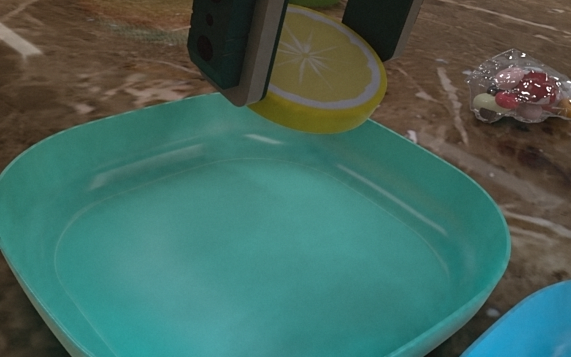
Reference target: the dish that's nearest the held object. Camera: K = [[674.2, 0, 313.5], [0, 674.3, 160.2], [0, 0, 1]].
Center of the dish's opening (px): [256, 197]
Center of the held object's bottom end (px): [297, 76]
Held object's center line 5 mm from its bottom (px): [302, 63]
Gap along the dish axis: 0.0281 m
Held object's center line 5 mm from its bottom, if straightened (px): [298, 60]
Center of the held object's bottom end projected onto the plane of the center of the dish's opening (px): [290, 156]
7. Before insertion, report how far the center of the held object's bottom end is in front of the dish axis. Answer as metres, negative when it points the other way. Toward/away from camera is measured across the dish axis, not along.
-0.0252
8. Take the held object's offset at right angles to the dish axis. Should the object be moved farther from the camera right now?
No
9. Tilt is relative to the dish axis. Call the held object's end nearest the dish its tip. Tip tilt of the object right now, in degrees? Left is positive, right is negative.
+13°
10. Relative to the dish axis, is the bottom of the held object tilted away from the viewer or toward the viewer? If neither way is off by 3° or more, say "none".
Away
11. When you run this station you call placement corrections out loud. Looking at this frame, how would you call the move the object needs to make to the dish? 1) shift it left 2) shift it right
1
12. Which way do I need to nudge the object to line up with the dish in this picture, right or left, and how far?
Left, 9.3 mm
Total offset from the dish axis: 0.0268 m
